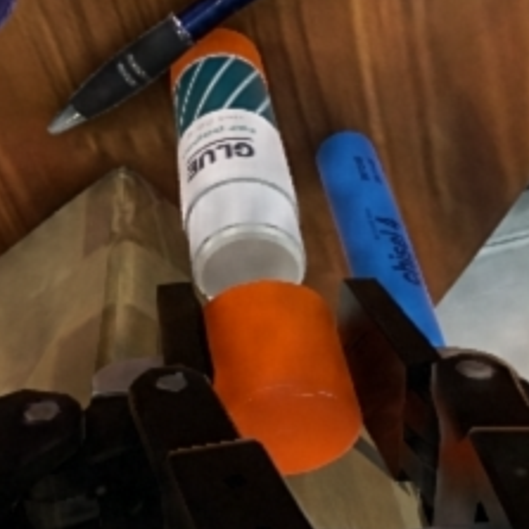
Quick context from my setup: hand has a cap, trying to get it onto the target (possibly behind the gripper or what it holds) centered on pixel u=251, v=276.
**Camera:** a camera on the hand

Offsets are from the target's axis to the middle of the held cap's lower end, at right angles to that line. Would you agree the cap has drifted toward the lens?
Yes
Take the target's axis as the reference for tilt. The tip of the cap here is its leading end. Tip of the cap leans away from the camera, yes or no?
No
